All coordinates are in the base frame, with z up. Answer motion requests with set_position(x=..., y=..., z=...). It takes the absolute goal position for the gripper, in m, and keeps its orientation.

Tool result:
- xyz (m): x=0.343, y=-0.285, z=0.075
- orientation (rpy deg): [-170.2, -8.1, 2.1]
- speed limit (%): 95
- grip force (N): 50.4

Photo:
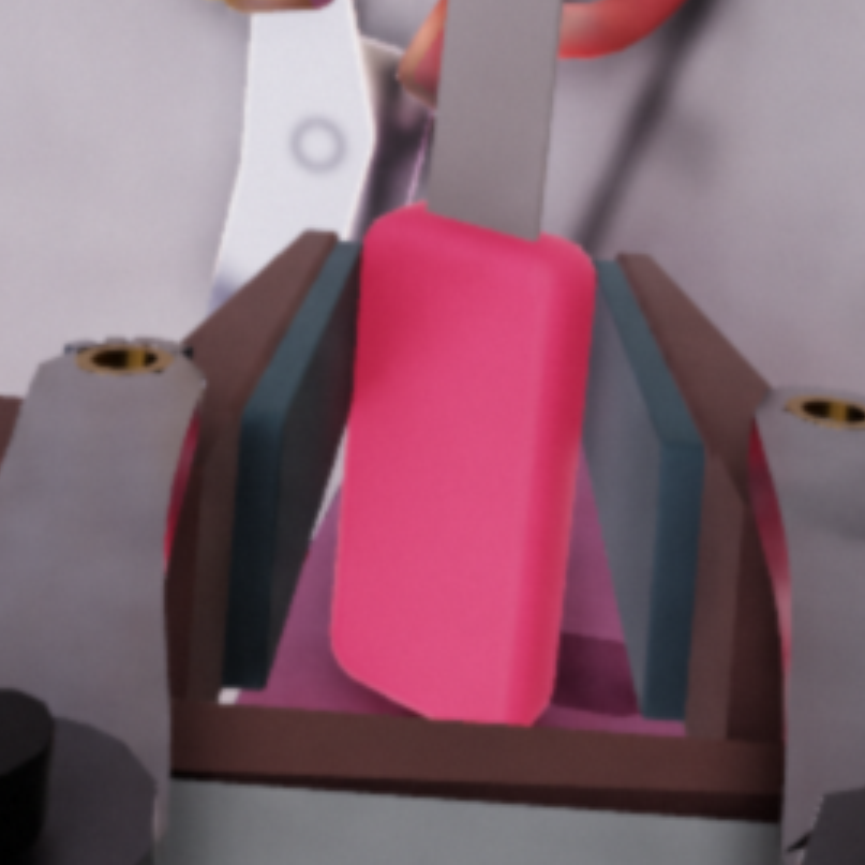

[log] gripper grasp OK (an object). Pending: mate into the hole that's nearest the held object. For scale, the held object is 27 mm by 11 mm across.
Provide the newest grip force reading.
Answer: 50.4 N
